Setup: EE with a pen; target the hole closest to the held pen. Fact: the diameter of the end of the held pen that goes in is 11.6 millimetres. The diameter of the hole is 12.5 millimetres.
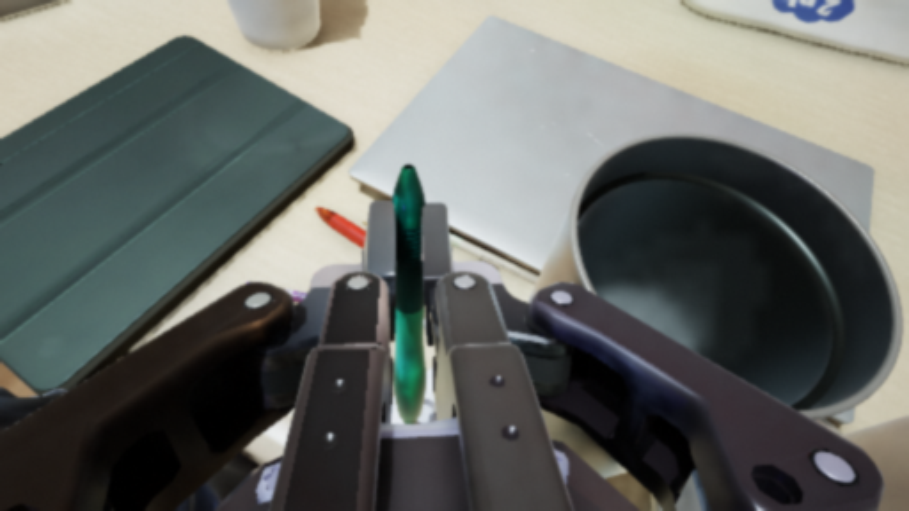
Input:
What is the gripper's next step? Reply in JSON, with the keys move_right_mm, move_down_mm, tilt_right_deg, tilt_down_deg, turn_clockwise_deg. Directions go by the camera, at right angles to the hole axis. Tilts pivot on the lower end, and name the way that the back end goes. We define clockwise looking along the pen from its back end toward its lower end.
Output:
{"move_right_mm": 6.7, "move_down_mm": -9.2, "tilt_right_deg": 1, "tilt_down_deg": 14, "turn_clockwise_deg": 0}
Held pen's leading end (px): (410, 419)
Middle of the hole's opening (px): (423, 410)
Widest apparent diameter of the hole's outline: 25 px
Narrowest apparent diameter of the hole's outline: 24 px
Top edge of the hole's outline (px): (424, 398)
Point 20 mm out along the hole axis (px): (424, 400)
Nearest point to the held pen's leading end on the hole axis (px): (424, 400)
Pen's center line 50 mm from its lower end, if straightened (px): (410, 390)
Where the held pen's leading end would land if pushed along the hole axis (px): (410, 428)
